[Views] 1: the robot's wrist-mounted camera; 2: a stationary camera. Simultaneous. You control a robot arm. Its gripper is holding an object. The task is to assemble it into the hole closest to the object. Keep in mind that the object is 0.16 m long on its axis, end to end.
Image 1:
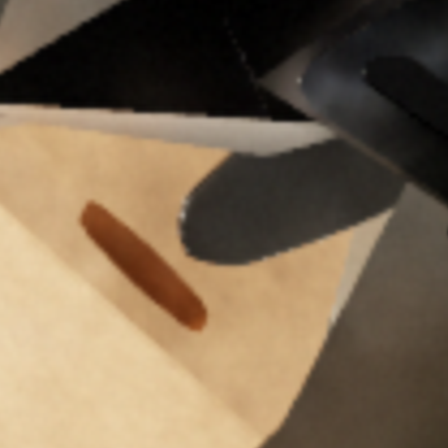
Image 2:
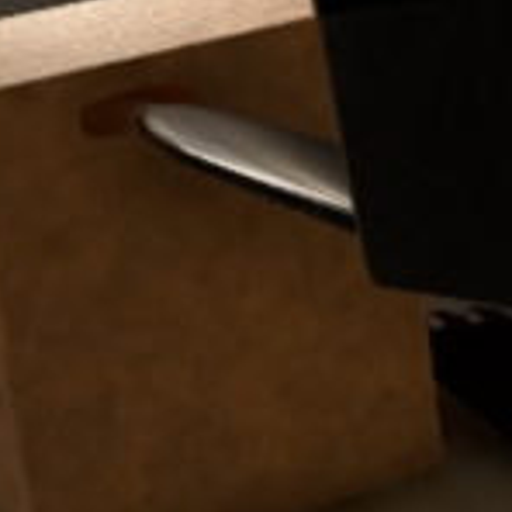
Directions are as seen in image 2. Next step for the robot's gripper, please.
Swing the object's tail end 3° toward the top of the picture, pivoting on its leading end. Then guide it straight in.
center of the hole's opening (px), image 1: (145, 267)
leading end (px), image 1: (189, 245)
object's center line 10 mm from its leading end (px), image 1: (277, 192)
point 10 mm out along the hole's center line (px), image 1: (227, 215)
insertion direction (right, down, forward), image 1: [-0.80, 0.49, 0.36]
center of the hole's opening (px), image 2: (138, 110)
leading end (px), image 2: (155, 116)
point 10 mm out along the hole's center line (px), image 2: (181, 121)
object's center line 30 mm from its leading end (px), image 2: (301, 169)
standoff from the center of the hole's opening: 5.0 mm
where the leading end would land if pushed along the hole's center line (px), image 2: (135, 111)
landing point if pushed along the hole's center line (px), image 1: (148, 271)
